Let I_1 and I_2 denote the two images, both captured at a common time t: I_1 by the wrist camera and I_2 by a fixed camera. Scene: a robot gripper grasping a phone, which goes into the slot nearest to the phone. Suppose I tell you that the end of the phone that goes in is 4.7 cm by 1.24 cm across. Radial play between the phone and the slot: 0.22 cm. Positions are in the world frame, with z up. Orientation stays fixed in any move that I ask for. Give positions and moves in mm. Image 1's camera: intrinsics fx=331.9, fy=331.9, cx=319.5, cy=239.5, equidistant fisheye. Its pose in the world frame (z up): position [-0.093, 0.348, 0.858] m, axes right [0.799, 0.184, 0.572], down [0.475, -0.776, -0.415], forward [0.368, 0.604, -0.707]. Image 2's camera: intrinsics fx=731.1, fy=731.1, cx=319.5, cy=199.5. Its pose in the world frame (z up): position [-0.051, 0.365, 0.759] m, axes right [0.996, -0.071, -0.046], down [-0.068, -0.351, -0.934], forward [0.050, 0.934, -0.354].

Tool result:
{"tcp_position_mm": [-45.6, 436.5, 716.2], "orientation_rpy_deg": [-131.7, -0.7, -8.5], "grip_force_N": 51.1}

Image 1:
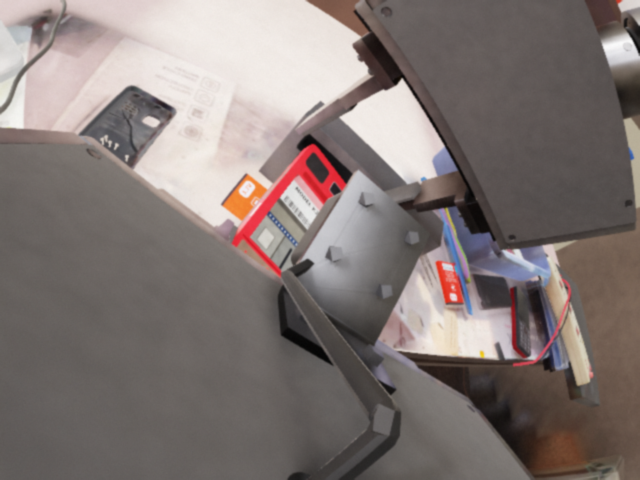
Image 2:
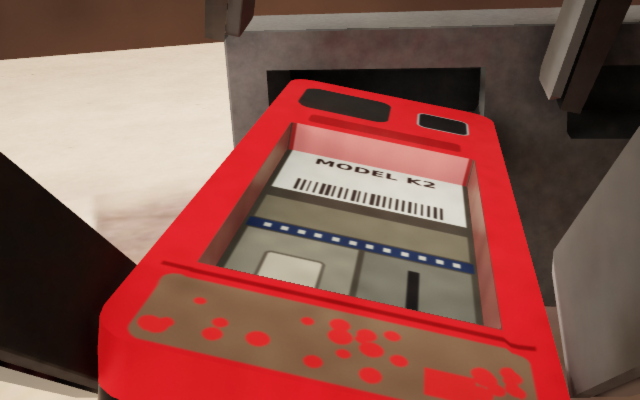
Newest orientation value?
[-131.7, -0.7, -8.5]
